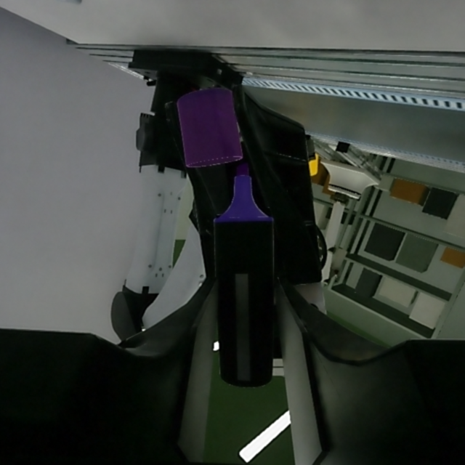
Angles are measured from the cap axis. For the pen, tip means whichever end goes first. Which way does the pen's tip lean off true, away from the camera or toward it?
Away

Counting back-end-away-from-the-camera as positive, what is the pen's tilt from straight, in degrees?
-5 degrees

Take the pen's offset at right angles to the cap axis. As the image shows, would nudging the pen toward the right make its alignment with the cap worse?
Yes

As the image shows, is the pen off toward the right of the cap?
Yes

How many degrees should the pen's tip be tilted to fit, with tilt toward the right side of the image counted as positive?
-7°
